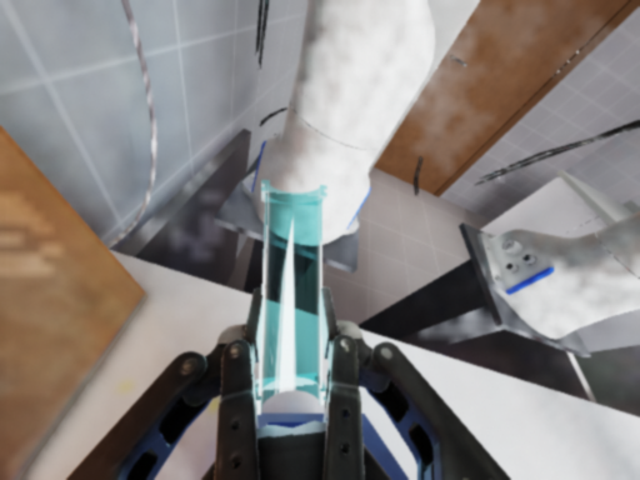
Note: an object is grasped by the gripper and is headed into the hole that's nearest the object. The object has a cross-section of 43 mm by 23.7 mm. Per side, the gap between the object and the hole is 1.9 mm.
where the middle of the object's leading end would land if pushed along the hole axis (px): (283, 430)
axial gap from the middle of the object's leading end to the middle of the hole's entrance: 18.9 mm
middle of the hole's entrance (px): (306, 439)
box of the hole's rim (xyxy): [266, 421, 351, 462]
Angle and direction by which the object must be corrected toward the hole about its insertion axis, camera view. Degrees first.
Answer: 4° counterclockwise
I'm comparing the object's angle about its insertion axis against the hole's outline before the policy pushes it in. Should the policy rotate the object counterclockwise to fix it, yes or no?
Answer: Yes.
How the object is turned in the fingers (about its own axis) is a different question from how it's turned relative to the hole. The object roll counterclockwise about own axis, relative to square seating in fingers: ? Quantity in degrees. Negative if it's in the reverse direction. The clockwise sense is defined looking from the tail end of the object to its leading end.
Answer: +6
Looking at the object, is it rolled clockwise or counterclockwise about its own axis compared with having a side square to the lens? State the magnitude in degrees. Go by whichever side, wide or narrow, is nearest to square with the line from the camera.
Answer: counterclockwise, 6°
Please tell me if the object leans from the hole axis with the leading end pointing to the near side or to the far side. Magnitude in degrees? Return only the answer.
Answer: 0°
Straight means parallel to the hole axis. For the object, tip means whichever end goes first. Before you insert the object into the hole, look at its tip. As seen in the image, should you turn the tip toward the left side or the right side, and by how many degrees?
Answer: The left side, 11 degrees
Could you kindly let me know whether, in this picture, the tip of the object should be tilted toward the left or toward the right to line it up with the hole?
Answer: The tip should be tilted toward the left.
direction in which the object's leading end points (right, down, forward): [0.00, 0.99, -0.13]
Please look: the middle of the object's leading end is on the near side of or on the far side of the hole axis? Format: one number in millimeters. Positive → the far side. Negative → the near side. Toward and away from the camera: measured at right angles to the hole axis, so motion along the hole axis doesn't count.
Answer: +2.4
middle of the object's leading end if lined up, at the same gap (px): (313, 405)
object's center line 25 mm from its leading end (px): (290, 355)
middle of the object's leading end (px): (289, 397)
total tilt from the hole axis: 11°
